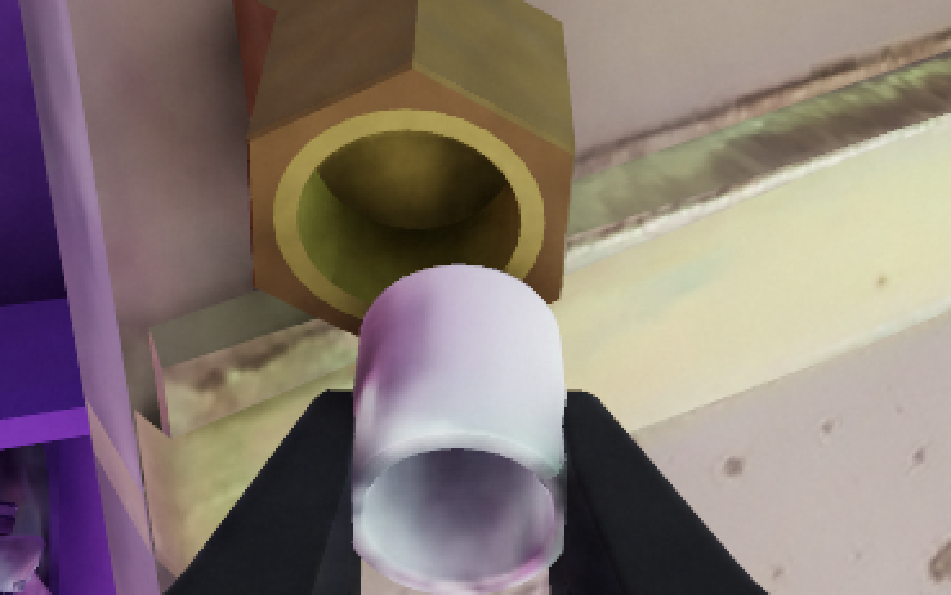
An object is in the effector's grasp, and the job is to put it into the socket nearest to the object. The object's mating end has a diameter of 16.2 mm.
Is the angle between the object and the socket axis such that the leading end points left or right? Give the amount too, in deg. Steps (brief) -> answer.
Leading end at (459, 339)
10 mm back along its center line: (458, 435)
If it were straight, that would be at (458, 434)
The difference has a component of 0.8 px right
At about 13.67 px/mm, that's 0.8 / 13.67 = 0.1 mm
Its back end leans asin(0.1 / 10) = 1° that way, so its leading end points left
Answer: left, 1 deg
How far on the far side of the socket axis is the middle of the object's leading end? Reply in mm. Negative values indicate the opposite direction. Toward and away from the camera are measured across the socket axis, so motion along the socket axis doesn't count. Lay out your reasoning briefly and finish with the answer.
Leading end at (459, 339), socket at (408, 223)
Gap along the axis ≈ 3.3 mm
Pushed straight in, it lands at (459, 311)
Its miss has a component of 86.4 px away from the camera
Scale that way ≈ 9.86 px/mm
Offset = 86.4 / 9.86 = 8.8 mm
Answer: 8.8
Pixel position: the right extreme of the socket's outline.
(521, 227)
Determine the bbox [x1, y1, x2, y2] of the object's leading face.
[360, 262, 559, 412]
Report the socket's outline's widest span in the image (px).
224 px
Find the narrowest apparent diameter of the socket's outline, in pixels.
178 px
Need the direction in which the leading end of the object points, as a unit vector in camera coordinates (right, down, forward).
[0.03, -0.49, 0.87]
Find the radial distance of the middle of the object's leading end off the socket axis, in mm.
9.8 mm
